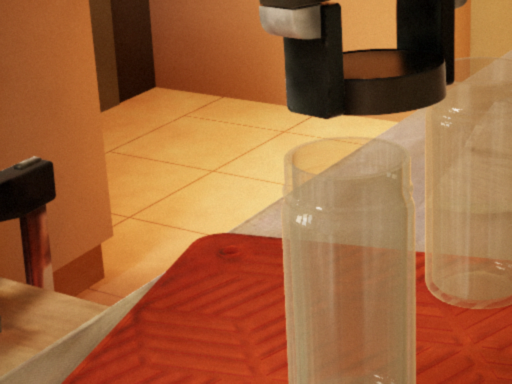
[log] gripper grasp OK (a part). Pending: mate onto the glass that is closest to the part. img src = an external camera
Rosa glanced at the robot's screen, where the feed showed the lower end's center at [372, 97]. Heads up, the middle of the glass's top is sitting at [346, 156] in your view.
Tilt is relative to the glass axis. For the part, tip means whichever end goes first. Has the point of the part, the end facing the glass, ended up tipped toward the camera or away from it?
Toward the camera

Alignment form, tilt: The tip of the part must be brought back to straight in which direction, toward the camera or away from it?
The tip must be brought back 4° away from the camera.

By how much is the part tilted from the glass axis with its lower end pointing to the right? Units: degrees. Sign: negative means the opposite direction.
+2

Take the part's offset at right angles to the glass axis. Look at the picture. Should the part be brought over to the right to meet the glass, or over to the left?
left

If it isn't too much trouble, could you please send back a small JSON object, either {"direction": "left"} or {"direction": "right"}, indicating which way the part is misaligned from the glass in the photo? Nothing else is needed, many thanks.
{"direction": "right"}

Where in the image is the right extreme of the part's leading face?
[446, 93]

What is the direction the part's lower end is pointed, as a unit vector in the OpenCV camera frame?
[0.08, 0.95, 0.29]

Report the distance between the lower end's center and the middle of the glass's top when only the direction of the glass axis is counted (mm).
21 mm

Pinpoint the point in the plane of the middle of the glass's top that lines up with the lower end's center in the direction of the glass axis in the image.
[373, 156]

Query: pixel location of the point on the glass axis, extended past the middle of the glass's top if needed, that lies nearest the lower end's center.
[345, 98]

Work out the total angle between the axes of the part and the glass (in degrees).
4°
